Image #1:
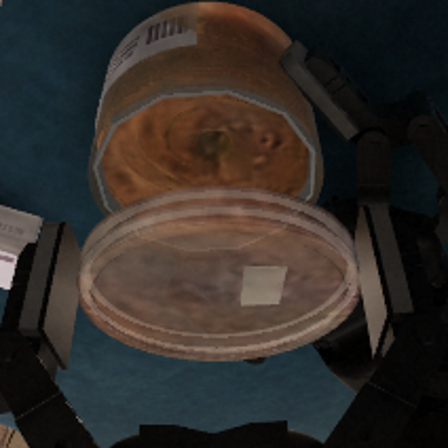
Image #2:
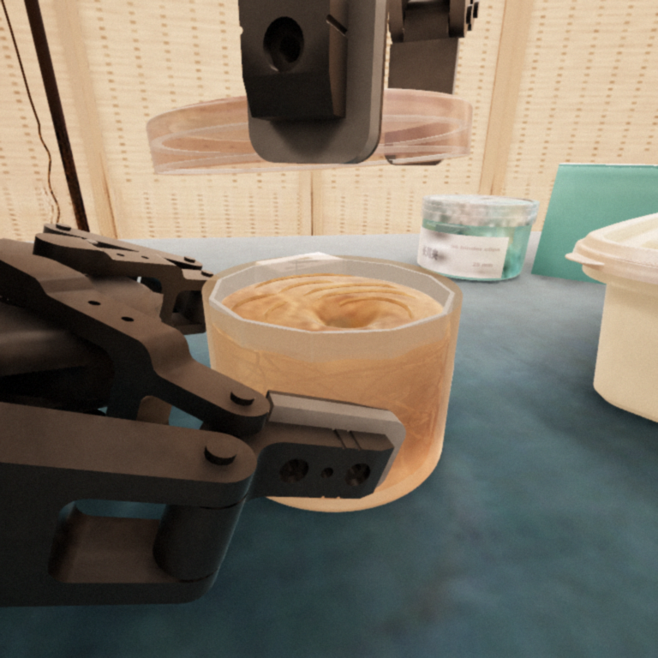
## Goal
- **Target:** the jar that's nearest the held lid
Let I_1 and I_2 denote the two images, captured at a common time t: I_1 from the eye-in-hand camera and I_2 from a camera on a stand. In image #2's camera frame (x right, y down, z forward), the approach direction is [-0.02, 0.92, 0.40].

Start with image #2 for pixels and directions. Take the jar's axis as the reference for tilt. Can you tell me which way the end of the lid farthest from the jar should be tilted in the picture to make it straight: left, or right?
Right
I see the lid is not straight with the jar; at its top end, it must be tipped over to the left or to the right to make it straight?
It must be tipped to the right.
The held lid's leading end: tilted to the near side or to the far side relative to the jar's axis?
near side
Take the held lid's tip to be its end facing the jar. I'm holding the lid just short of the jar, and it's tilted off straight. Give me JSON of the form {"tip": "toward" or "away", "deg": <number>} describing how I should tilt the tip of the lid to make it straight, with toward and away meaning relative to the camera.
{"tip": "away", "deg": 2}
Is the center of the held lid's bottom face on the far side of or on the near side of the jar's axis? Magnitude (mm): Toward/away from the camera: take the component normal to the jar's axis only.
1.2 mm to the near side
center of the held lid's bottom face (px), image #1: x=218, y=274
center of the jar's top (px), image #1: x=205, y=181
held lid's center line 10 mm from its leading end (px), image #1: x=219, y=302
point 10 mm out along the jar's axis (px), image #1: x=205, y=202
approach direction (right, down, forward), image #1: [0.00, -0.64, 0.77]
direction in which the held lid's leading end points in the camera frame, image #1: [0.01, -0.70, 0.71]
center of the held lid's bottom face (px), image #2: x=313, y=166
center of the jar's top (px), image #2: x=332, y=285
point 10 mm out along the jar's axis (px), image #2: x=332, y=256
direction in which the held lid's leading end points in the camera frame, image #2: [0.06, 0.93, 0.36]
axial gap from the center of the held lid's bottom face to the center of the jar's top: 36.7 mm
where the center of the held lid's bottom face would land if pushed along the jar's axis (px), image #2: x=313, y=286
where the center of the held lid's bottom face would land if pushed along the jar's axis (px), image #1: x=216, y=191
